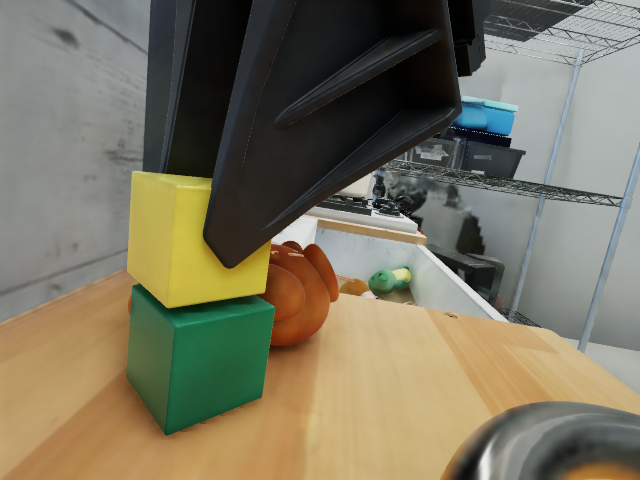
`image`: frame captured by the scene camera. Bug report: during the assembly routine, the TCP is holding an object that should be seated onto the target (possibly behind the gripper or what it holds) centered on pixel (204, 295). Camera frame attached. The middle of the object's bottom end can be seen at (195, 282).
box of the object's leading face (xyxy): [126, 264, 265, 309]
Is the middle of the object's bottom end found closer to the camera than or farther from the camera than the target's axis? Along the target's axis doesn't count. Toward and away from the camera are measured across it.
farther
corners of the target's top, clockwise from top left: (130, 284), (223, 274), (277, 306), (175, 326)
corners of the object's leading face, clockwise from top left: (126, 271), (215, 264), (265, 293), (167, 309)
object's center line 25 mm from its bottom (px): (203, 196)
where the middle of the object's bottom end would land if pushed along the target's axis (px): (195, 291)
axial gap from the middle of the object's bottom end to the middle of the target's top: 2.6 mm
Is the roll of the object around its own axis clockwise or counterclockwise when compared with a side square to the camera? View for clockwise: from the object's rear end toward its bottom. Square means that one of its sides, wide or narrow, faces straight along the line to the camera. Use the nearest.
counterclockwise
